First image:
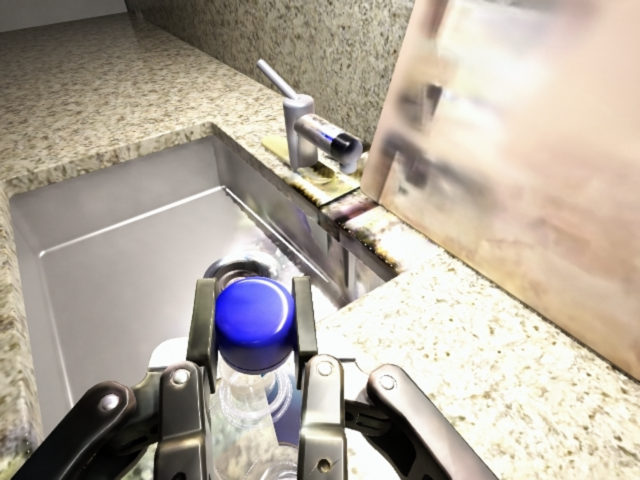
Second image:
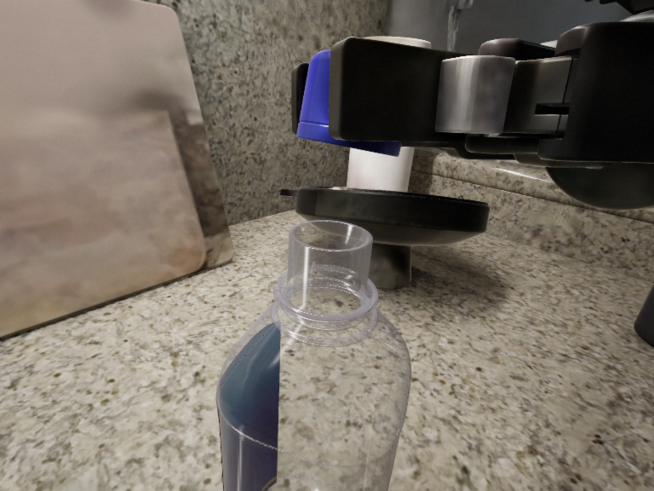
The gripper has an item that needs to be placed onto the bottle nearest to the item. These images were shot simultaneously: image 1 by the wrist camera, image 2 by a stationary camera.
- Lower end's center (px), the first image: (257, 338)
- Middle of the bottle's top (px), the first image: (247, 362)
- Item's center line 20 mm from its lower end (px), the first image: (254, 311)
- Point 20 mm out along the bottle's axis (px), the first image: (239, 334)
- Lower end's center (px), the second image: (347, 147)
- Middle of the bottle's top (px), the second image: (330, 234)
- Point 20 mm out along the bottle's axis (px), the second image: (336, 167)
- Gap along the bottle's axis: 24 mm
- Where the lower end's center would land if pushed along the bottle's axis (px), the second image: (340, 223)
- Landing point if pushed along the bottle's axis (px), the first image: (265, 372)
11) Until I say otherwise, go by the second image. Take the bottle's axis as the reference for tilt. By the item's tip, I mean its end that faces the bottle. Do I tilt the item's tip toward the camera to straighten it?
No.
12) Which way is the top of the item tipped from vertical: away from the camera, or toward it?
away
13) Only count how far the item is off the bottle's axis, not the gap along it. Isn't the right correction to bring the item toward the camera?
Yes
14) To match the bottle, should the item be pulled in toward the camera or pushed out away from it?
Pulled in
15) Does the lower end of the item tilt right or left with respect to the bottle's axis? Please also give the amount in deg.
Left, 6°
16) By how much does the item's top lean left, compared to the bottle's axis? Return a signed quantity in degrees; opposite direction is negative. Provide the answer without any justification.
-6
